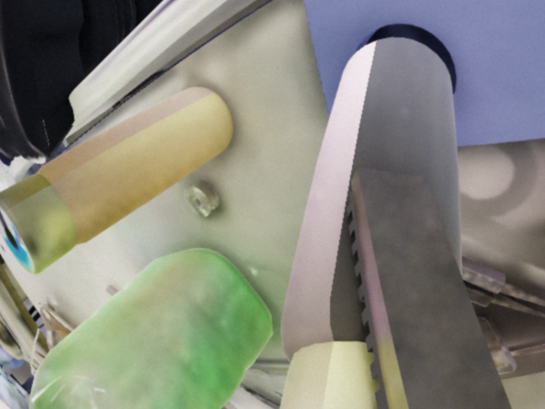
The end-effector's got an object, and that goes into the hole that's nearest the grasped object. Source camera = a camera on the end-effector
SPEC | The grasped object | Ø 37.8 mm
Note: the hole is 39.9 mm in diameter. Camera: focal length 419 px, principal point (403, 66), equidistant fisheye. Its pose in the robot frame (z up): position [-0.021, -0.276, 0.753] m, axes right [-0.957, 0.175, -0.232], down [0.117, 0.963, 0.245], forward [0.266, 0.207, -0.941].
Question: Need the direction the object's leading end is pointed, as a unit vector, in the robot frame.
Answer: [0.16, -0.22, -0.96]
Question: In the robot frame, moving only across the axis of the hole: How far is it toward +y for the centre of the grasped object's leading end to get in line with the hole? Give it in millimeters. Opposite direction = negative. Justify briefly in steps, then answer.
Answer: Move to the right ≈ -0.1 mm, along [-0.98, 0.18, 0.00]
Move toward the bottom of the picture ≈ -0.1 mm, along [0.18, 0.98, 0.00]
y: -0.1 × 0.18 + -0.1 × 0.98 = -0.1 mm
Answer: -0.1
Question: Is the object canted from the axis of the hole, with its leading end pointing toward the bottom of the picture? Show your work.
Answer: Leading end at (396, 84)
50 mm back along its center line: (386, 178)
If it were straight, that would be at (345, 142)
The difference has a component of 34.3 px toward the bottom of the picture
At about 3.62 px/mm, that's 34.3 / 3.62 = 9.5 mm
Its back end leans asin(9.5 / 50) = 11° that way, so its leading end points toward the top of the picture
Answer: no
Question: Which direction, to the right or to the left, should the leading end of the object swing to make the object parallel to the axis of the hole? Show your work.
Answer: Leading end at (396, 84)
50 mm back along its center line: (386, 178)
If it were straight, that would be at (345, 142)
The difference has a component of 37.8 px to the right
At about 3.92 px/mm, that's 37.8 / 3.92 = 9.6 mm
Its back end leans asin(9.6 / 50) = 11° that way, so its leading end points to the left
Answer: right
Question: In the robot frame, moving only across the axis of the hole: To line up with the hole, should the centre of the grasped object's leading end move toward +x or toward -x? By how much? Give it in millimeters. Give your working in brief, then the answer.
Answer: Move to the right ≈ -0.1 mm, along [-0.98, 0.18, 0.00]
Move toward the bottom of the picture ≈ -0.1 mm, along [0.18, 0.98, 0.00]
x: -0.1 × -0.98 + -0.1 × 0.18 = 0.1 mm
Answer: +x, 0.1 mm
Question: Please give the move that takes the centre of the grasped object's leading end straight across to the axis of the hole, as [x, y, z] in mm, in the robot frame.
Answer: [0.1, -0.1, 0.0]
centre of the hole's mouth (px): (402, 77)
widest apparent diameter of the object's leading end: 103 px
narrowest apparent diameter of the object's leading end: 91 px
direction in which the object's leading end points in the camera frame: [0.04, -0.43, 0.90]
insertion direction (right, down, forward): [0.23, -0.24, 0.94]
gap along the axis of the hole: 8.2 mm
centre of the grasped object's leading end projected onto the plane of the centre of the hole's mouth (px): (402, 77)
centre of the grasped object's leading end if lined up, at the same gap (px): (396, 83)
